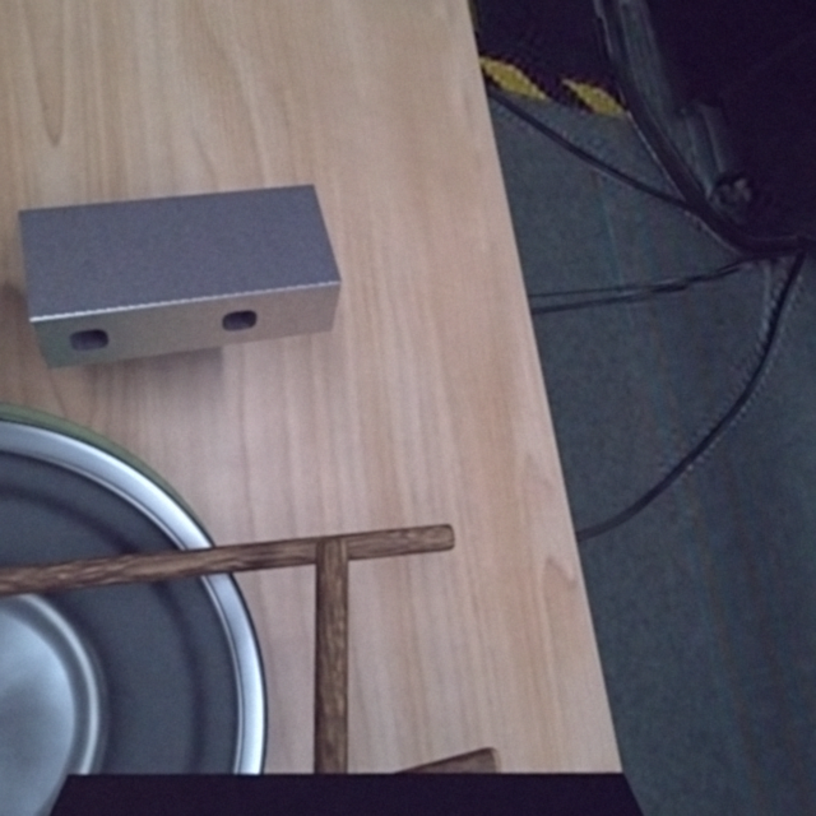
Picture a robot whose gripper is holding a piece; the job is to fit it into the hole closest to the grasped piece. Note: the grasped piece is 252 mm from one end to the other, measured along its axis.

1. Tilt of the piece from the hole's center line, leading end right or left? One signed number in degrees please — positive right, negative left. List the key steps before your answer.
Leading end at (332, 543)
30 mm back along its center line: (330, 680)
If it were straight, that would be at (364, 675)
The difference has a component of 33.6 px left
At about 4.79 px/mm, that's 33.6 / 4.79 = 7.0 mm
Its rear end leans asin(7.0 / 30) = 13° that way, so its leading end points right
Final answer: 13

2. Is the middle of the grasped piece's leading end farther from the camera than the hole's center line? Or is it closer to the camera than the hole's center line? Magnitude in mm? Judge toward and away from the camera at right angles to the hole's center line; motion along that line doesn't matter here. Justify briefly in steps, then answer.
Leading end at (332, 543), hole at (239, 320)
Gap along the axis ≈ 68.9 mm
Pushed straight in, it lands at (271, 294)
Its miss has a component of 19.1 px closer to the camera
Scale that way ≈ 2.13 px/mm
Offset = 19.1 / 2.13 = 9.0 mm
Final answer: 9.0 mm closer

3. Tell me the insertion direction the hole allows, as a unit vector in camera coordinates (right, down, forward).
[-0.26, -0.87, 0.42]

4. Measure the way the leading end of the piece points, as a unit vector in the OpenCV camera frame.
[-0.03, -0.89, 0.45]

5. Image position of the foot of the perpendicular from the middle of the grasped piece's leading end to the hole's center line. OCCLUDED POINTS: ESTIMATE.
(293, 564)

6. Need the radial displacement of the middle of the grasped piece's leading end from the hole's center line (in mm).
13.1
